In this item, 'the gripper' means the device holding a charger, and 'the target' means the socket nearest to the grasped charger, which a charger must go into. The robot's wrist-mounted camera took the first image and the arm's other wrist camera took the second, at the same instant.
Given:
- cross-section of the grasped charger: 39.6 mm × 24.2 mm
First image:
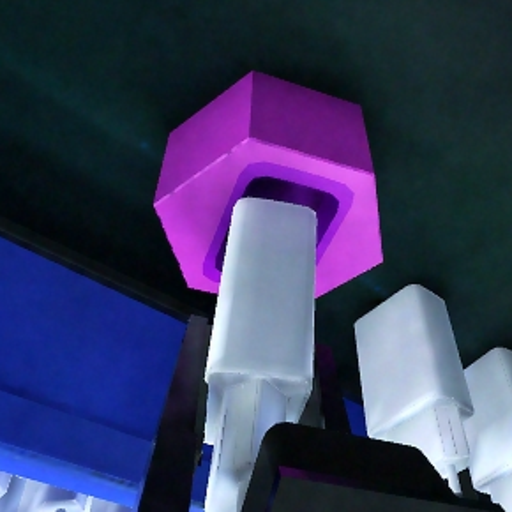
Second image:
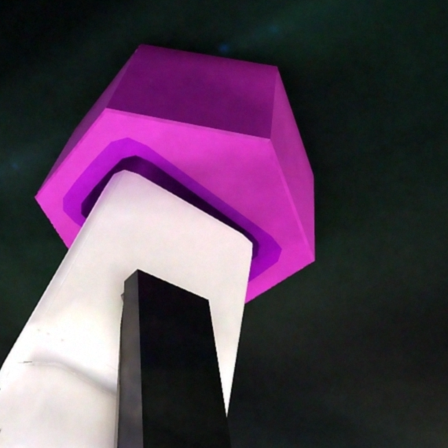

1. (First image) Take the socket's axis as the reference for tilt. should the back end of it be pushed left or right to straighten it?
right
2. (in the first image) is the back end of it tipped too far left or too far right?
left
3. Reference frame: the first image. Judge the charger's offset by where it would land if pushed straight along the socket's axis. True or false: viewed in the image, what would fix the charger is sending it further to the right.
True
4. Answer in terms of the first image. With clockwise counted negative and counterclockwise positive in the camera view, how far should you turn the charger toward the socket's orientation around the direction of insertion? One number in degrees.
-10°
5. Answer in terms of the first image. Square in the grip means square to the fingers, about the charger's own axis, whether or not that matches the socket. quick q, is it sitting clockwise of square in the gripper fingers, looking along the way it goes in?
no
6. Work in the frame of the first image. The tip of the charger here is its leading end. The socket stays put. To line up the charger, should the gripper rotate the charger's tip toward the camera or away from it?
Rotate the tip 3° away from the camera.
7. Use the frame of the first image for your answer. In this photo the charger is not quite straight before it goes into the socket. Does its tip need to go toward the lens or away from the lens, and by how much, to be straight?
Away from the lens, 3°
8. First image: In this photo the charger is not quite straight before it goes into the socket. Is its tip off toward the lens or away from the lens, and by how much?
Toward the lens, 3°
